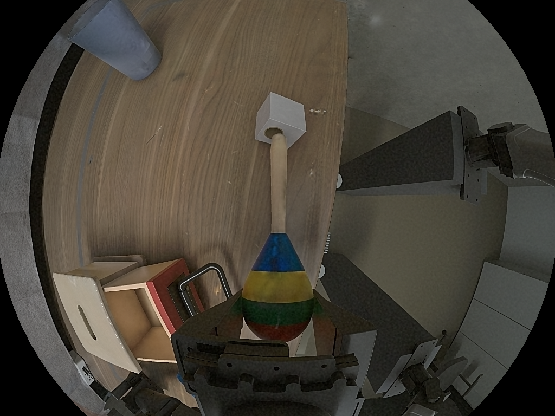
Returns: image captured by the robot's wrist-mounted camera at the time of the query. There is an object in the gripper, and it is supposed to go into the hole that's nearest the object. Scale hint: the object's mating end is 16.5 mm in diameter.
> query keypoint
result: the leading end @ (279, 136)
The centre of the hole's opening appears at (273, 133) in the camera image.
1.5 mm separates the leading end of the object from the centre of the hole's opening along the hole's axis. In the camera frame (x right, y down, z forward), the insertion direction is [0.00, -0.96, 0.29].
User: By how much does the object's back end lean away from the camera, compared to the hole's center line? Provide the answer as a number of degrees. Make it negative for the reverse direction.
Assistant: 1
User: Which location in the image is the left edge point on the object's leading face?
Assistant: (272, 136)
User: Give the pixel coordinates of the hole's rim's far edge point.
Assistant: (273, 138)
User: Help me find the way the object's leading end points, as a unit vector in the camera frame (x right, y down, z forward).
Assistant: [0.01, -0.96, 0.28]
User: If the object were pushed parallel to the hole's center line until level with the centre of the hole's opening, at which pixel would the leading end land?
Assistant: (279, 135)
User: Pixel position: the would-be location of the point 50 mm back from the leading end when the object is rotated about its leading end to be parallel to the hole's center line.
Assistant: (279, 179)
